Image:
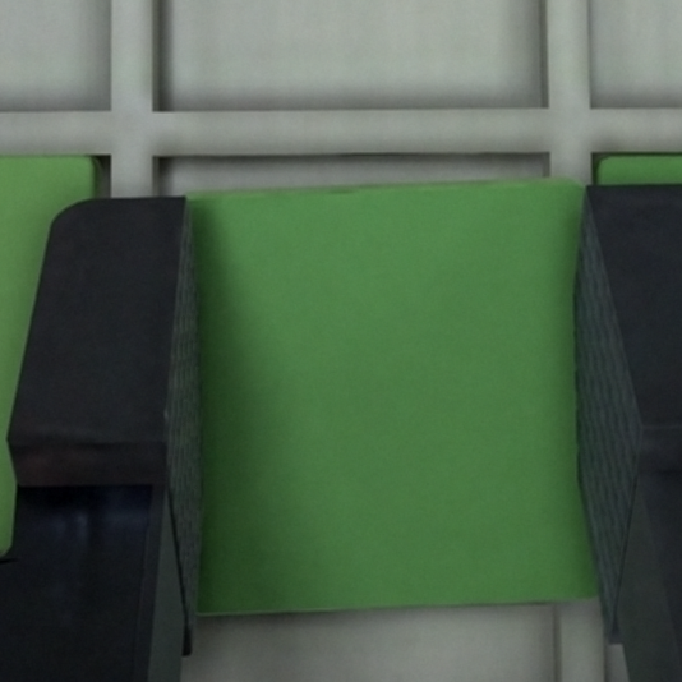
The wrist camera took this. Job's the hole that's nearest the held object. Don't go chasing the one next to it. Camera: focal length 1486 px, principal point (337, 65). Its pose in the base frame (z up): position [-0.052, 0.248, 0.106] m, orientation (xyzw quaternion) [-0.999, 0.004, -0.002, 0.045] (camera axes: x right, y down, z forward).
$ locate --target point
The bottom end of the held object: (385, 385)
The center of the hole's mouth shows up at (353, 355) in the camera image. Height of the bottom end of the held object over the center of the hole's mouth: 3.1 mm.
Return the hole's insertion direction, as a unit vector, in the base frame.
[0.00, 0.00, -1.00]

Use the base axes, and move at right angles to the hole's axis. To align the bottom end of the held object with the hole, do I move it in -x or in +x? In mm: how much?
-x, 2.0 mm

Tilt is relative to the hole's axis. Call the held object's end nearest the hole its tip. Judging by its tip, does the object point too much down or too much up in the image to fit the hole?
up

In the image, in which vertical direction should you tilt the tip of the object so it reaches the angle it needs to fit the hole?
Down

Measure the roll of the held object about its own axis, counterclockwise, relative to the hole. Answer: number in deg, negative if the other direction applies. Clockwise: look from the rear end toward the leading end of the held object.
2

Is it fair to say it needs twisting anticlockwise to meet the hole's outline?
No

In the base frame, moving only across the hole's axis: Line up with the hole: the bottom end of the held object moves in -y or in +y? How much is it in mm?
+y, 1.6 mm

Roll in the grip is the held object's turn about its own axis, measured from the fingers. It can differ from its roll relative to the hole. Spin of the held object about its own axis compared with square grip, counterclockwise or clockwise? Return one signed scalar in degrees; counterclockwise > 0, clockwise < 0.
1

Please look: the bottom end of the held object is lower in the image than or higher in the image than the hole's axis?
Lower

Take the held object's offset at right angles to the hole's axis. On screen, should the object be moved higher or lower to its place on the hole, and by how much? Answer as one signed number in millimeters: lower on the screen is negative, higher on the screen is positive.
+1.6 mm

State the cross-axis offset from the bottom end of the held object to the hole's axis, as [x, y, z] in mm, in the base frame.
[-2.0, 1.6, 0.0]
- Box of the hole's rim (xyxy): [149, 150, 560, 565]
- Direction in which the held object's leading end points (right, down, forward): [-0.01, -0.01, 1.00]
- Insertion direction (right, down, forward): [0.00, 0.09, 1.00]
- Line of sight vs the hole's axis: 6°
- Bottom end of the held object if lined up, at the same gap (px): (353, 360)
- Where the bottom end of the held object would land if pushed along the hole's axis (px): (383, 379)
